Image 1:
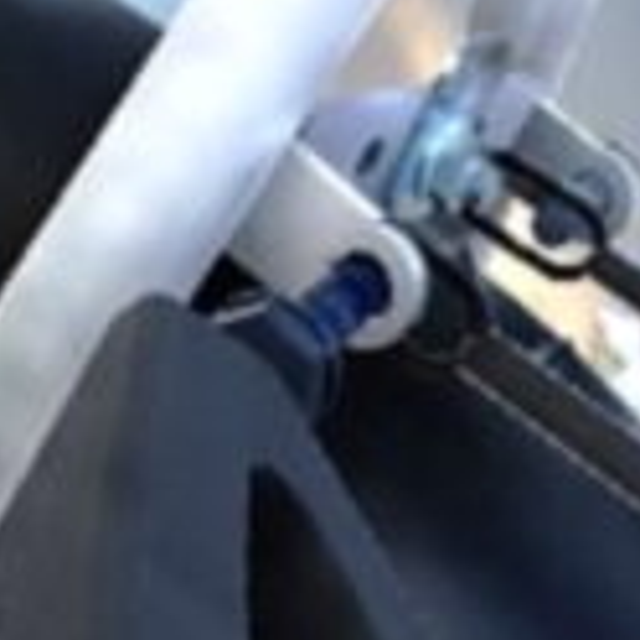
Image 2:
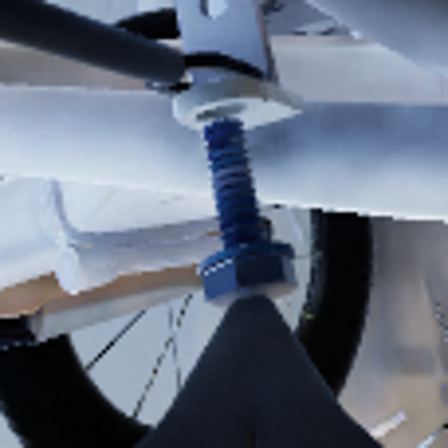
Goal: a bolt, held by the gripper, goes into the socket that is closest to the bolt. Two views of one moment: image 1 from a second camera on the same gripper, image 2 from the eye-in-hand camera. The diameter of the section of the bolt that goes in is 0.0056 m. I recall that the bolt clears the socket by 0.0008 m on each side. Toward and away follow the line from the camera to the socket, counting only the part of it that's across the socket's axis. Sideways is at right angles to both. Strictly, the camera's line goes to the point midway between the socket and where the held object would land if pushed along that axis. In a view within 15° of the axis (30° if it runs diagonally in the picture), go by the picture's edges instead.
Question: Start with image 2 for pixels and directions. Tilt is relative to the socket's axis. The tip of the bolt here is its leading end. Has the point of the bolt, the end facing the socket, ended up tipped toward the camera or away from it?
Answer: Away from it
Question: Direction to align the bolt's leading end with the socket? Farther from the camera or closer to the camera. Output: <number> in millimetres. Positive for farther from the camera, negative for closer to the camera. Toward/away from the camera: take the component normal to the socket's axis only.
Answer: 0.4
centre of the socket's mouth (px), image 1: (358, 287)
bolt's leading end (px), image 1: (351, 294)
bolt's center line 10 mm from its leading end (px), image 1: (309, 330)
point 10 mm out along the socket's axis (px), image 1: (307, 308)
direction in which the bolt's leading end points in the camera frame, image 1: [0.40, -0.30, 0.87]
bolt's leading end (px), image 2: (222, 127)
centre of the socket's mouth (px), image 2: (221, 112)
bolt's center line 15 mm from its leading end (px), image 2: (243, 240)
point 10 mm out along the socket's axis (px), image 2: (236, 186)
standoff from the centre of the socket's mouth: 2.2 mm
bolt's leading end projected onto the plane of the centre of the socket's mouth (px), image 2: (219, 111)
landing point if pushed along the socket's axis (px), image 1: (362, 290)
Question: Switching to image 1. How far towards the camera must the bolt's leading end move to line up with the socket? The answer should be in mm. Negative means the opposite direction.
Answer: -0.3
